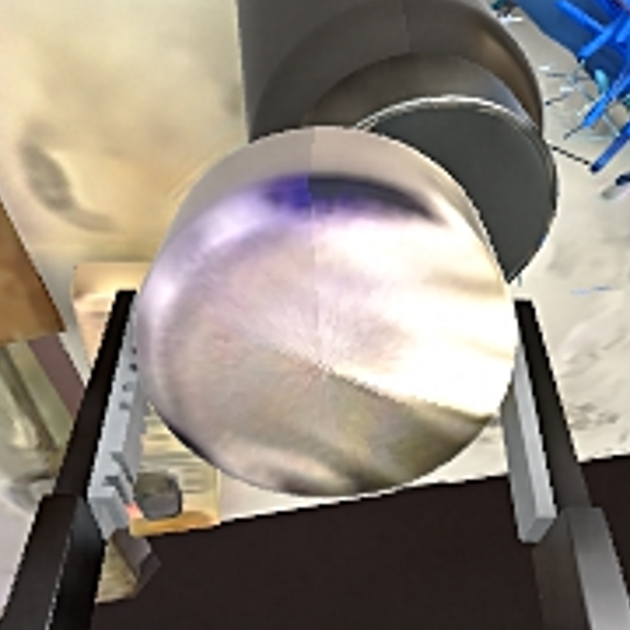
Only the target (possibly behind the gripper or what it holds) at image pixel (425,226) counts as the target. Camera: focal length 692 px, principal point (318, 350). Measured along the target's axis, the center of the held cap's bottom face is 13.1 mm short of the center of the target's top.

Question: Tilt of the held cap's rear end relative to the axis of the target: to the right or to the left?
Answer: left
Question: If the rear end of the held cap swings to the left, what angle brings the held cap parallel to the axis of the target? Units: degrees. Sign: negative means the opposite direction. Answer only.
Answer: -5
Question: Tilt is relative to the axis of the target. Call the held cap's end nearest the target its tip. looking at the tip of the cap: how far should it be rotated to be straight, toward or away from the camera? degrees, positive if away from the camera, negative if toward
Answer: -12°
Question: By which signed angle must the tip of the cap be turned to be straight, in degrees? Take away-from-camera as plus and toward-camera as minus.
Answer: -12°
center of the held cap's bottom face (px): (326, 291)
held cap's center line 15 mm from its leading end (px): (324, 330)
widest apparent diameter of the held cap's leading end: 331 px
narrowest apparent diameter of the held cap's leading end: 289 px
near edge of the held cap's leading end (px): (275, 133)
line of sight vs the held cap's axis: 30°
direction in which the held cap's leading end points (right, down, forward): [0.03, -0.57, 0.82]
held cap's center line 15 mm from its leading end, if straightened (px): (335, 341)
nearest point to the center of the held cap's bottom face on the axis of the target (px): (439, 263)
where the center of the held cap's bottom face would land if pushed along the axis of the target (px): (319, 254)
